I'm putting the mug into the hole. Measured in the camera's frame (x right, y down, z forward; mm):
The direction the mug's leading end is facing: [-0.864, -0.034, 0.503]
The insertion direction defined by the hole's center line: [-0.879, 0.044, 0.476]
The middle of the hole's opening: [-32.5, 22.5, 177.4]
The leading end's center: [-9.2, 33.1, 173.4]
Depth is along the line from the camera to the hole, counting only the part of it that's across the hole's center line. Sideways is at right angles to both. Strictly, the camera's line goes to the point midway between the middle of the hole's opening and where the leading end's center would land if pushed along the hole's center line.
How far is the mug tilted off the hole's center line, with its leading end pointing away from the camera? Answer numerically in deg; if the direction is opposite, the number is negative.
1
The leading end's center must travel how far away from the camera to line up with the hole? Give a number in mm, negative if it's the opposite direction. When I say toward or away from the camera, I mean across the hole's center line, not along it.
-9.3
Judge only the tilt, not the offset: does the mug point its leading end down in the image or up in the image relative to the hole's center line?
Up
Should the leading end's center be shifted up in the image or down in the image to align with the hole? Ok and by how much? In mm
Up, 10.3 mm
